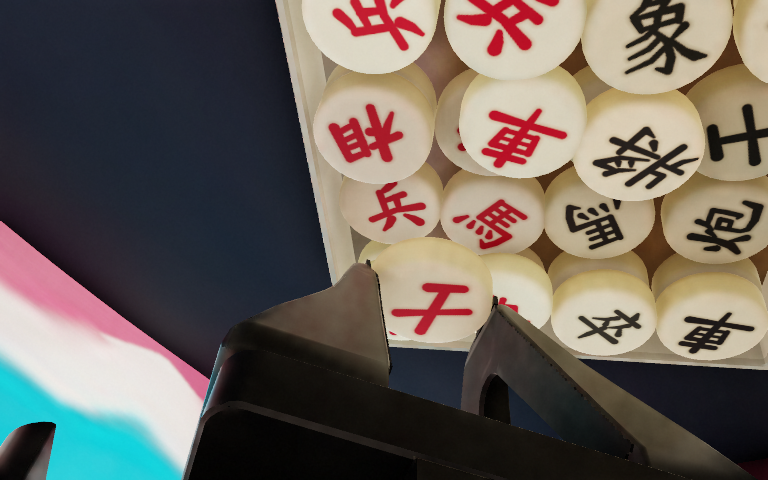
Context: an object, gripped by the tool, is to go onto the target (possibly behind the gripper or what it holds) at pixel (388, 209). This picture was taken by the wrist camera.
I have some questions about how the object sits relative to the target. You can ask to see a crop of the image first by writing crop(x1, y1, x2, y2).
crop(280, 50, 680, 450)
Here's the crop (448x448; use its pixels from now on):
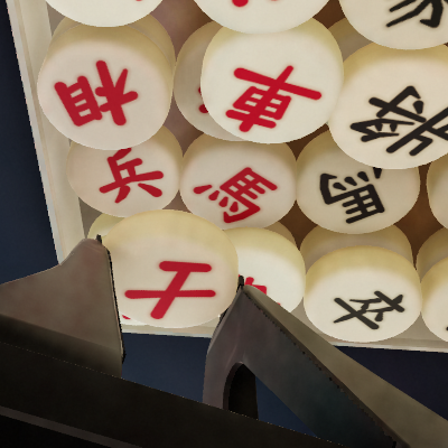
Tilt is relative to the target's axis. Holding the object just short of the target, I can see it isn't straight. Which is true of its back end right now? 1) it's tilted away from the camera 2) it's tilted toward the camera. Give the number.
1
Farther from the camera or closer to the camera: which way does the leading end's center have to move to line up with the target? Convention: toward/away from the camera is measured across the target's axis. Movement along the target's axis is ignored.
farther
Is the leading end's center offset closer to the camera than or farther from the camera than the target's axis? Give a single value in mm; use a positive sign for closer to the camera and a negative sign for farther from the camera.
+8.8
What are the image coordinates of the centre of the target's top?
[121, 179]
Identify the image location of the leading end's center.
[169, 253]
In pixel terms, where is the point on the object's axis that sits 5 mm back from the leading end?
[167, 272]
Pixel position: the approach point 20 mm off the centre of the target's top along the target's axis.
[107, 241]
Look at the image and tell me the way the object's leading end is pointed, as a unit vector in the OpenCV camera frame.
[0.13, -0.71, 0.69]
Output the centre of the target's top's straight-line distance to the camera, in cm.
19.0 cm
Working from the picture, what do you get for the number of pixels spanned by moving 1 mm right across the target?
4.4
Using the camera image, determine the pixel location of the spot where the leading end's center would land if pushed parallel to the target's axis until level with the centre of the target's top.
[183, 159]
